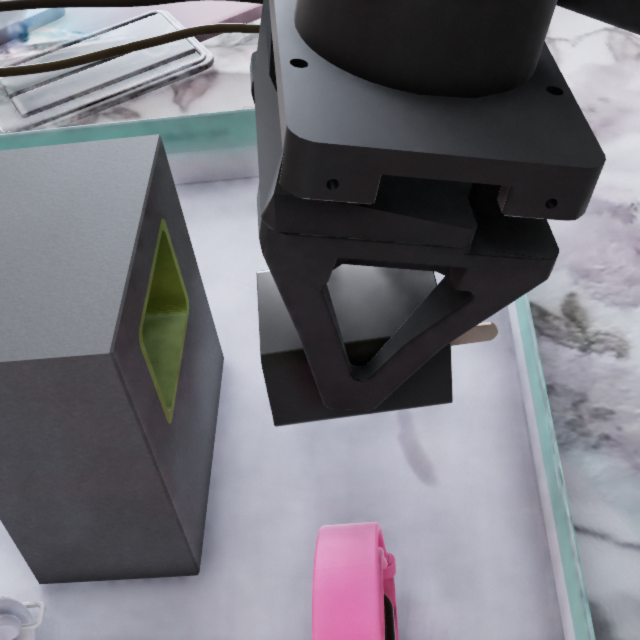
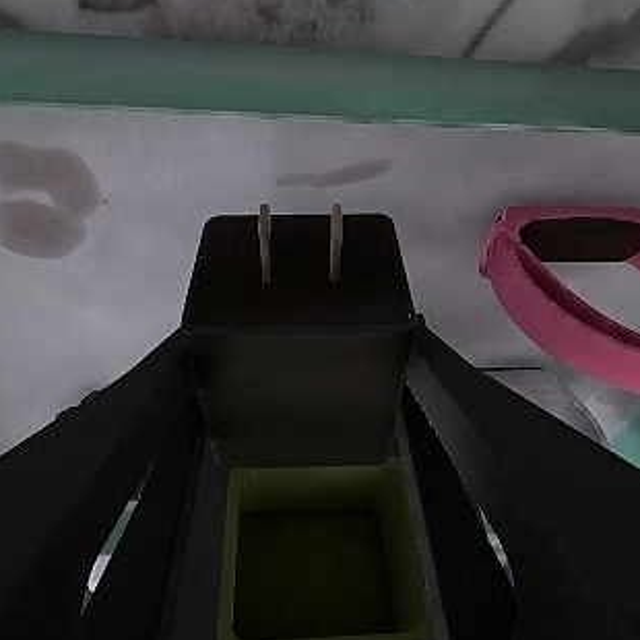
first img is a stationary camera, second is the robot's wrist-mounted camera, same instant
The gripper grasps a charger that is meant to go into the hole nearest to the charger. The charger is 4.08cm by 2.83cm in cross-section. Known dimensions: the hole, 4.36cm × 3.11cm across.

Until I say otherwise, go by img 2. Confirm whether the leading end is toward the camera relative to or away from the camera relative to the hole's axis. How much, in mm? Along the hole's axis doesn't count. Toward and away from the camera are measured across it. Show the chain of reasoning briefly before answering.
Img 2: leading end at (301, 402), hole at (325, 542)
Img 1: leading end at (264, 347), hole at (166, 319)
Let g be the gap along the axis, d the offset away from img 2's camera, and s the offset to the right in img 2
s ≈ -14.1 mm
In img 2 it looks 20.8 mm out along the axis: 0.27 g + 0.95 d + 0.17 s = 20.8
In img 1 it looks 27.5 mm out along the axis: 0.97 g + 0.1 d - 0.23 s = 27.5
Solving: g = 23.2 mm, d = 17.8 mm
=> 17.8 mm away
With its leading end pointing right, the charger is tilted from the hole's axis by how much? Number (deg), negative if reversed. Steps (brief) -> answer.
Leading end at (301, 402)
50 mm back along its center line: (299, 271)
If it were straight, that would be at (324, 274)
The difference has a component of 25.4 px left
At about 5.14 px/mm, that's 25.4 / 5.14 = 4.9 mm
Its back end leans asin(4.9 / 50) = 6° that way, so its leading end points right
=> 6
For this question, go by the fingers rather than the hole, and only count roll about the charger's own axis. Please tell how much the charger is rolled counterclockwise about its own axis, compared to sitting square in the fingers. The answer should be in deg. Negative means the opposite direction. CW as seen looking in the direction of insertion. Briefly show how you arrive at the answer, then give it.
Across its leading end, its midline runs from (221, 403) to (381, 400)
Square in the fingers, that would run from (221, 404) to (381, 400)
So it's rolled about 0°
=> 0
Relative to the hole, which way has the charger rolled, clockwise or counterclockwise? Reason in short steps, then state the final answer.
Across its leading end, its midline runs from (221, 403) to (381, 400)
Matched to the hole, that would run from (220, 407) to (381, 397)
So it's rolled about 2° clockwise
=> Clockwise
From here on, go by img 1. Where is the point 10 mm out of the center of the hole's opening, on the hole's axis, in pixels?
(202, 316)
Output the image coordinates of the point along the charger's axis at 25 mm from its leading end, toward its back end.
(349, 336)
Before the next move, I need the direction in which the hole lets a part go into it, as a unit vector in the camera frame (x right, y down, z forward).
[-0.99, 0.08, 0.10]
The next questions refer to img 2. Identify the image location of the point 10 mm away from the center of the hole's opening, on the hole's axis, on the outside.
(330, 528)
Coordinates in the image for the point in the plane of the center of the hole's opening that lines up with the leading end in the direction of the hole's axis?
(294, 443)
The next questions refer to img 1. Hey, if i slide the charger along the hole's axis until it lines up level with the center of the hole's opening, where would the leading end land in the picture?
(186, 354)
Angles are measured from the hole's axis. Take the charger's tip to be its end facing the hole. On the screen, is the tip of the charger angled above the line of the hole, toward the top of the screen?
No
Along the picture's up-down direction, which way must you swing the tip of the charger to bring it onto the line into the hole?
Upward
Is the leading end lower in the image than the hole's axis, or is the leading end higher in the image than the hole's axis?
Lower
